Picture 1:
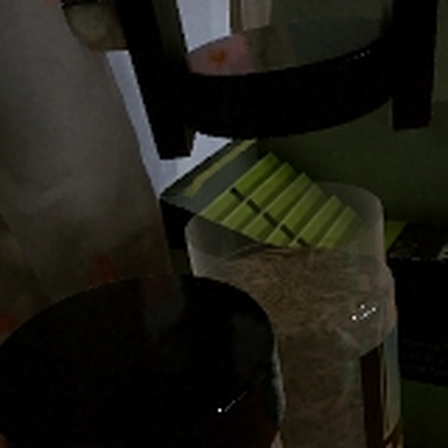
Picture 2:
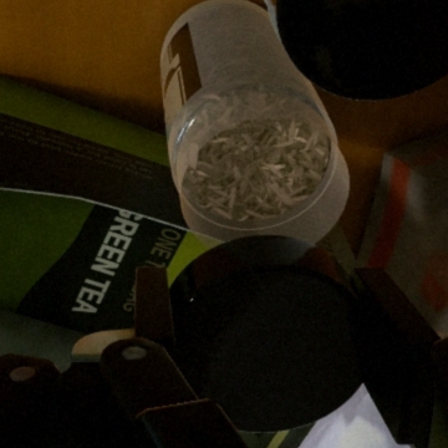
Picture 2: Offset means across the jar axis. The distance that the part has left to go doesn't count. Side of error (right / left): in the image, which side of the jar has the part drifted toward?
Left
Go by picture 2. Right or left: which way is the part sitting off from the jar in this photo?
left
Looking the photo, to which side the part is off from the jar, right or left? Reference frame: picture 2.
Left
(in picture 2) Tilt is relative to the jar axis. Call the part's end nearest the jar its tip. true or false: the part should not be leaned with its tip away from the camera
true
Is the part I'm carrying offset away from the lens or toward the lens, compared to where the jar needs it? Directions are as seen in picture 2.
It's offset away from the lens.
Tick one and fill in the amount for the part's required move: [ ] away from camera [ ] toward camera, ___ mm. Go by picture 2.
Toward camera, 20.8 mm
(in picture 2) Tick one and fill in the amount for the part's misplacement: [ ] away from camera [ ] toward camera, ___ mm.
Away from camera, 20.8 mm
